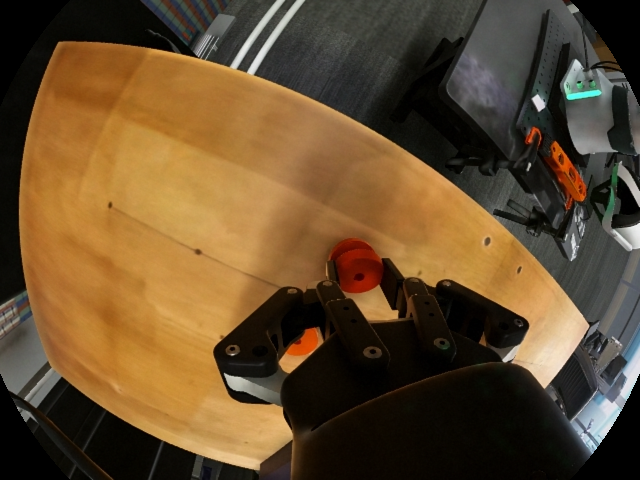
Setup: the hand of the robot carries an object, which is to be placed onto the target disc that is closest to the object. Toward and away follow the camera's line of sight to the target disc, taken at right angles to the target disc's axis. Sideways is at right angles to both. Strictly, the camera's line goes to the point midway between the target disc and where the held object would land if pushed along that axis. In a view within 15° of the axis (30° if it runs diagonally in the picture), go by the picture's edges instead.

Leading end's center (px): [357, 268]
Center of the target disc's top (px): [353, 264]
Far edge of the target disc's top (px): [364, 282]
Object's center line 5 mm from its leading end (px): [358, 273]
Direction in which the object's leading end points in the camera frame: [-0.02, -0.62, 0.79]
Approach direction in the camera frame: [-0.08, -0.29, 0.95]
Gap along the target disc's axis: 8.7 mm
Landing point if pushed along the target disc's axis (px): [354, 263]
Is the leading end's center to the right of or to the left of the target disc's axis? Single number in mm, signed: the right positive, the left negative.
1.0
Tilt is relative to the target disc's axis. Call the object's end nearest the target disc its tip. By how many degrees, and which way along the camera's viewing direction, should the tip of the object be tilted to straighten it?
17° away from the camera
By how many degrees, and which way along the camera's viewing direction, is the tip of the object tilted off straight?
17° toward the camera
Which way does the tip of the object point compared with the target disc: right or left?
Right
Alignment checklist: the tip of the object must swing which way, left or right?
left
